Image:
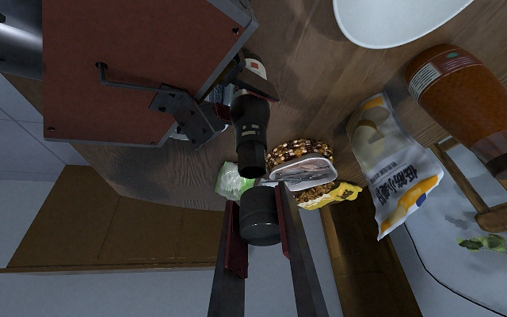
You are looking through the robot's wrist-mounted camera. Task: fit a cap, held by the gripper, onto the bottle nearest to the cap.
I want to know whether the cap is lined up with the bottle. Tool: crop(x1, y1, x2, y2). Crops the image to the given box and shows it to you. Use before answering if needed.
crop(160, 100, 340, 280)
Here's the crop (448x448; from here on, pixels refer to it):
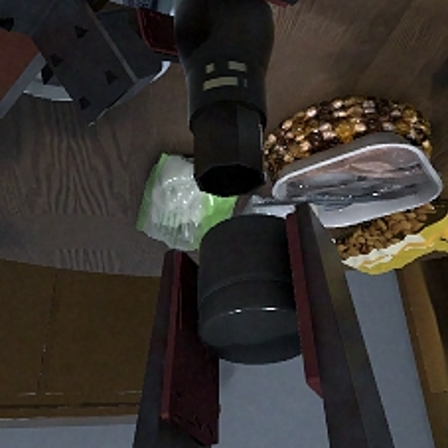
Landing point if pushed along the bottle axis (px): [247, 157]
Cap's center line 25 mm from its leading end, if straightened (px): [259, 341]
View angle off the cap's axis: 54°
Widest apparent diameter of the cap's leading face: 109 px
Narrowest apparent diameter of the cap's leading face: 65 px
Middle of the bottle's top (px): [230, 180]

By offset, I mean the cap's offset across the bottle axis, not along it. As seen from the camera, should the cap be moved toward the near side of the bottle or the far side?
far

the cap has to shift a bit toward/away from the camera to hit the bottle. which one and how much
away, 15 mm

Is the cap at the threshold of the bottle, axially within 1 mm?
No
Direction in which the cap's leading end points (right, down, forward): [-0.02, -0.67, 0.74]
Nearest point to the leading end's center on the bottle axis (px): [234, 266]

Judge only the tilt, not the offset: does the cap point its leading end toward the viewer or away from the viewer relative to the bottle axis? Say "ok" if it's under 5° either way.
Away
